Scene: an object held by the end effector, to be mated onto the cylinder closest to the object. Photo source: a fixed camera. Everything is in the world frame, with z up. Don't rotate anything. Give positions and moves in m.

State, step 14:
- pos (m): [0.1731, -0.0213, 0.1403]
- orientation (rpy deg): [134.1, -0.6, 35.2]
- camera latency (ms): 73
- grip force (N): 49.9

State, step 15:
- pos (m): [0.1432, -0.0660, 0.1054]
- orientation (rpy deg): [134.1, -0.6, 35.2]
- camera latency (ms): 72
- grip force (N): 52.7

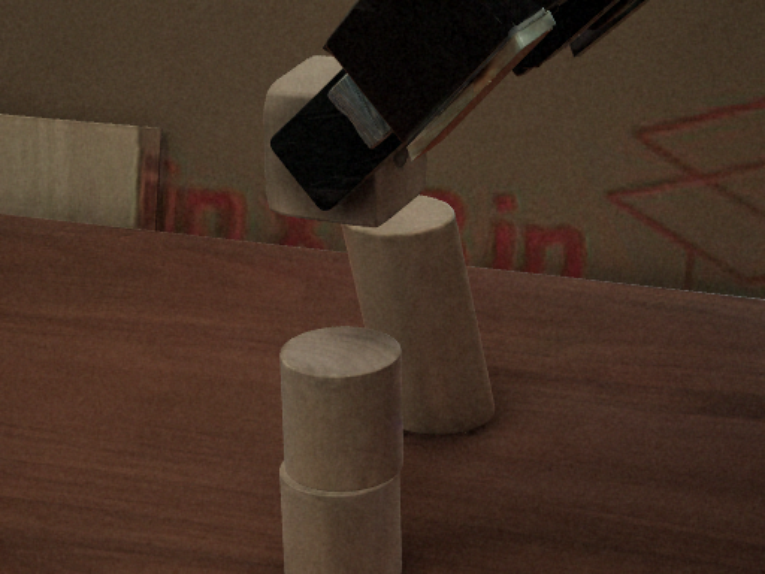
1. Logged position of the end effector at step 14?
[0.1731, -0.0213, 0.1403]
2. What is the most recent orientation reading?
[134.1, -0.6, 35.2]
